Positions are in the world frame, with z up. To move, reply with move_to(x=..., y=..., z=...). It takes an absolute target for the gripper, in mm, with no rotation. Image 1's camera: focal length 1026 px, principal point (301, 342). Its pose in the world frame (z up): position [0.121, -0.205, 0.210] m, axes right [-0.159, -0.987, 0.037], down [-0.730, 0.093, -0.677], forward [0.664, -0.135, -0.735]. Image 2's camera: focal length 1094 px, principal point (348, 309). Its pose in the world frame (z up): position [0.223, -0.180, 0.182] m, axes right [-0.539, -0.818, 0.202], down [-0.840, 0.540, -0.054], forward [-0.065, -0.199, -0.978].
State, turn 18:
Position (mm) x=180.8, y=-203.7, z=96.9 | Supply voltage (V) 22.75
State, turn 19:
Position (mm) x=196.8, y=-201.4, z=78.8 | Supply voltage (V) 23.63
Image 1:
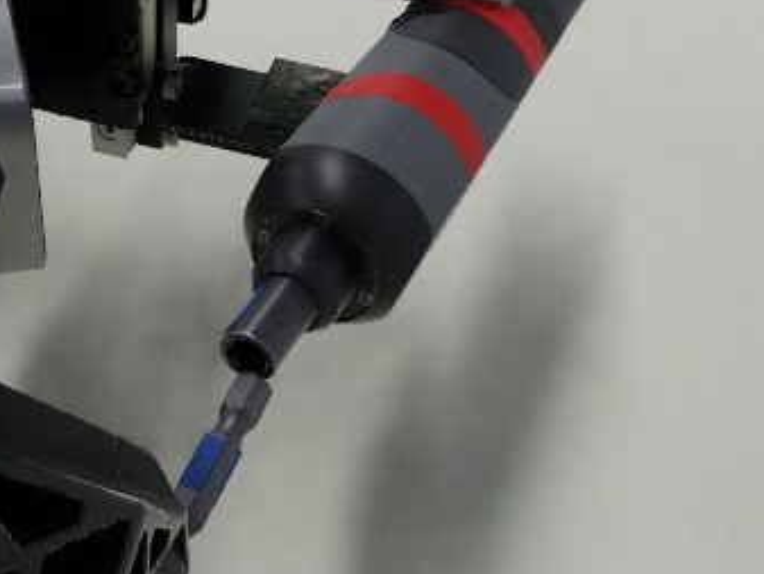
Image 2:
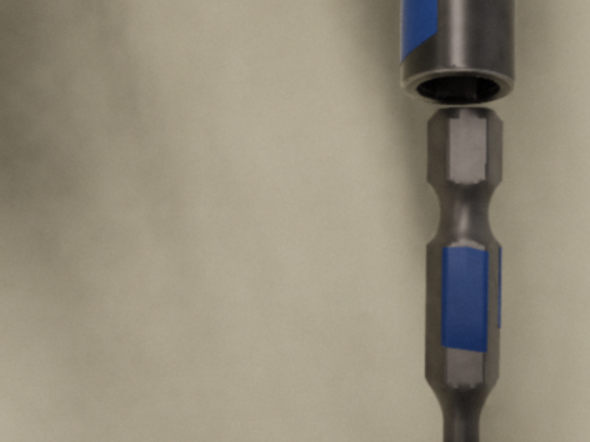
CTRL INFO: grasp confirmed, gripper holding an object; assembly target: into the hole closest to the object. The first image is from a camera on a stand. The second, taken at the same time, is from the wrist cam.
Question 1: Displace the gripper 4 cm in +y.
move_to(x=196.8, y=-161.4, z=78.8)
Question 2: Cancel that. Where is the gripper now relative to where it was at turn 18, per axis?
x=16.0, y=2.3, z=-18.1
